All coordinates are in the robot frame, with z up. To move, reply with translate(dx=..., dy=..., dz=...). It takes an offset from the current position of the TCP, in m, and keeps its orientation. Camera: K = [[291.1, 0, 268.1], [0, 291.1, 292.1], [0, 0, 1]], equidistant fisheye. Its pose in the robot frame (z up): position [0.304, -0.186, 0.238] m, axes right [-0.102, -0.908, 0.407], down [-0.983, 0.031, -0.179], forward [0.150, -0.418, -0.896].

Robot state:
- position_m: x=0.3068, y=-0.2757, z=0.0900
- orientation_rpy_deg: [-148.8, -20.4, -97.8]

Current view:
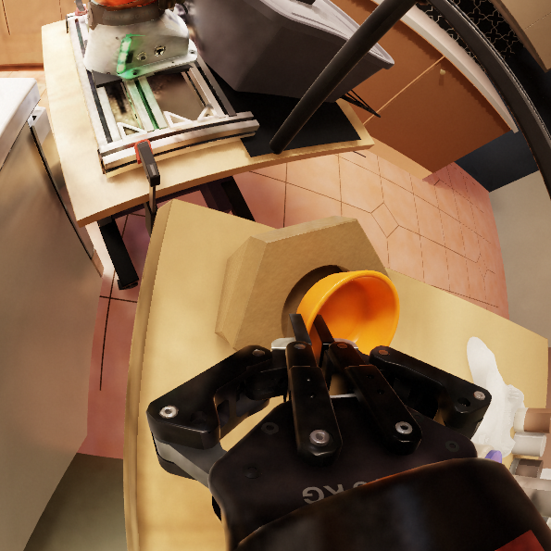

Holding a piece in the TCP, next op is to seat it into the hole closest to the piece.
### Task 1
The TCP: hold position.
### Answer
translate(dx=0.0000, dy=0.0000, dz=0.0000)
